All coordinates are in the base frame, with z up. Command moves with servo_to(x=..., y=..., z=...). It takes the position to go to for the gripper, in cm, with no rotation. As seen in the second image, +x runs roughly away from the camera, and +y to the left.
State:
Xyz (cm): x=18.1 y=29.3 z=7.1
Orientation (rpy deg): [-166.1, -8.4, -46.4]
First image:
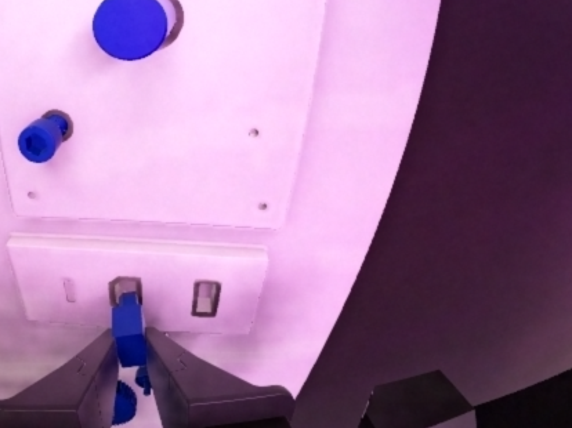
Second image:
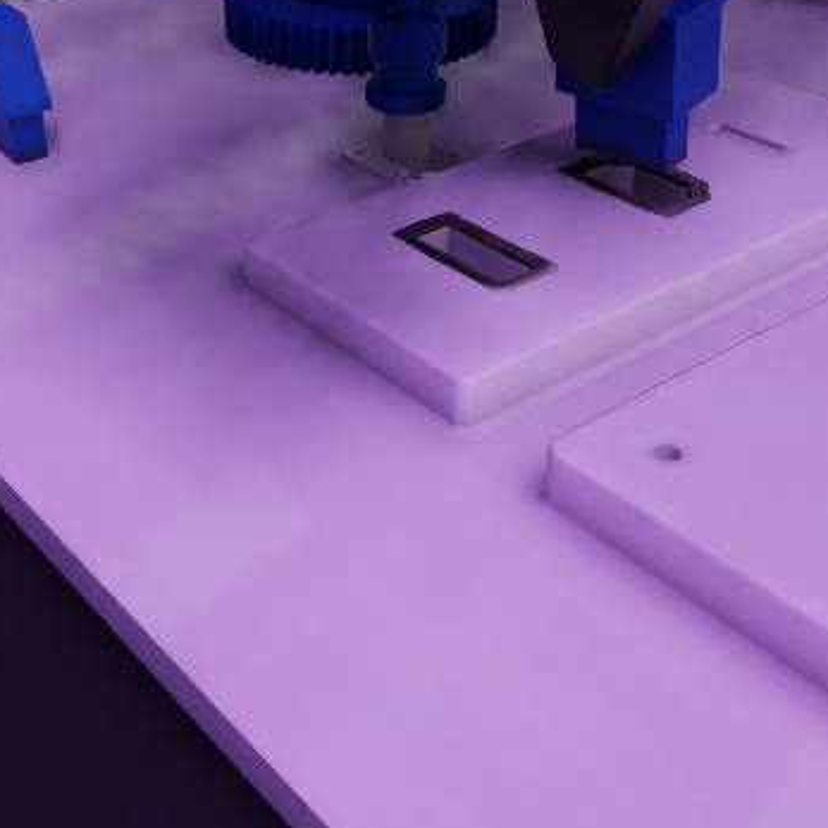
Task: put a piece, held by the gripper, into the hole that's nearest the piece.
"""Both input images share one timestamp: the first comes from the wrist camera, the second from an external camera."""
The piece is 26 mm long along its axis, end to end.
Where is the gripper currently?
x=18.1 y=29.3 z=7.1

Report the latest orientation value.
[-166.1, -8.4, -46.4]

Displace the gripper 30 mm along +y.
servo_to(x=18.1, y=32.3, z=7.1)

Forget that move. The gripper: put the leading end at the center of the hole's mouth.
servo_to(x=18.3, y=29.1, z=6.5)
